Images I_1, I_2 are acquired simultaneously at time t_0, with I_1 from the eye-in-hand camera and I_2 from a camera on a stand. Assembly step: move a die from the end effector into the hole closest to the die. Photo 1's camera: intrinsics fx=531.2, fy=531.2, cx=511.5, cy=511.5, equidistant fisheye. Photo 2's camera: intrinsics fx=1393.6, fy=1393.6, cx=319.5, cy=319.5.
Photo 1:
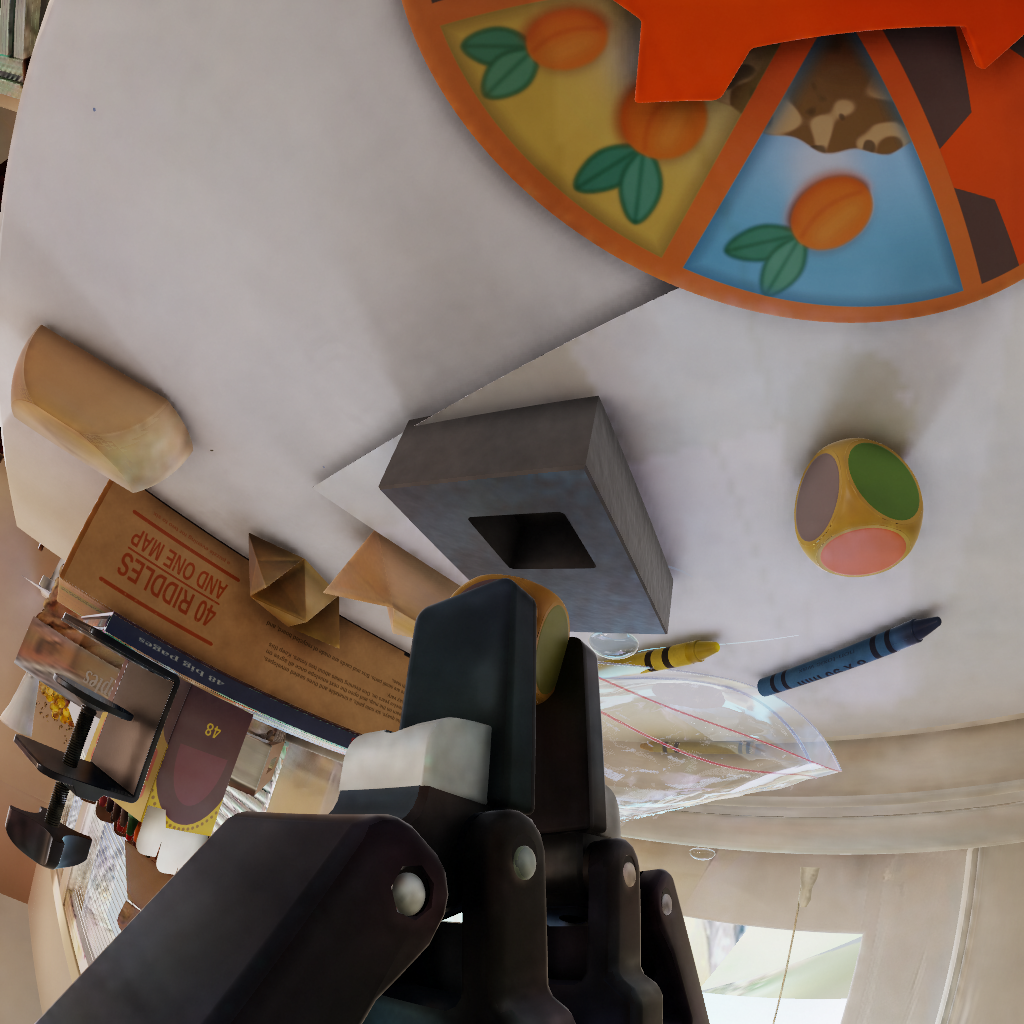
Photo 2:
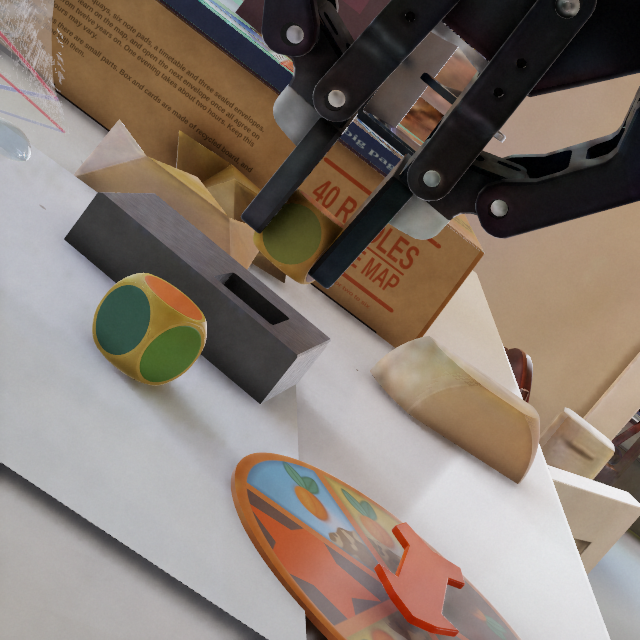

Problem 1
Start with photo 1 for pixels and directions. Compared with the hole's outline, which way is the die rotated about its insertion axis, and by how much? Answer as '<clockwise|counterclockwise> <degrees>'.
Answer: clockwise 6
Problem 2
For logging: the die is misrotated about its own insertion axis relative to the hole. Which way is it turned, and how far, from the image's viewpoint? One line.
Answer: clockwise 6 degrees
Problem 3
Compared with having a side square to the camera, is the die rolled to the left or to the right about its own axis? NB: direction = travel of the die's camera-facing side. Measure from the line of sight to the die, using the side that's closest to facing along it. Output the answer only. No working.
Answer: left
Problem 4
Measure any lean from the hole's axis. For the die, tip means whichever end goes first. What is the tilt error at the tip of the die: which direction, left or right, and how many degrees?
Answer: Right, 4°
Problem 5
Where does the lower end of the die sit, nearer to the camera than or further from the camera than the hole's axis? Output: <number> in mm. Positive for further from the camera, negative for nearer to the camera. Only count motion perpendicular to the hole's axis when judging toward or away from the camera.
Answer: 0.1
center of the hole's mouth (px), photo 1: (533, 543)
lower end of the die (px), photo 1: (519, 597)
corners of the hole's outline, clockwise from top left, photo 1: (465, 517), (563, 511), (597, 568), (510, 569)
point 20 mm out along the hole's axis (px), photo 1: (510, 633)
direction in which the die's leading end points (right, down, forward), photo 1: [0.29, -0.81, 0.52]
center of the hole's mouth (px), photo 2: (252, 298)
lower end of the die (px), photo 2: (279, 263)
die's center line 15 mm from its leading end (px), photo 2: (313, 222)
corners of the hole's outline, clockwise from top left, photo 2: (212, 276), (233, 272), (290, 318), (272, 325)
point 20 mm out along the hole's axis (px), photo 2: (296, 241)
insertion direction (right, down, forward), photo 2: [-0.61, 0.77, 0.20]
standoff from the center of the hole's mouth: 12.3 mm
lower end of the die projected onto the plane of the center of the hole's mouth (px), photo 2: (252, 297)
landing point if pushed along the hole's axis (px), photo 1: (533, 543)
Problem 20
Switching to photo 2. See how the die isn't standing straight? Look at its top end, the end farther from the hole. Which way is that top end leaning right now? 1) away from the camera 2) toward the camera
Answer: 1
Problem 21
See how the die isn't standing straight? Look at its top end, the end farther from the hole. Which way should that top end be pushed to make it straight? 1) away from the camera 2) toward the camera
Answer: 2
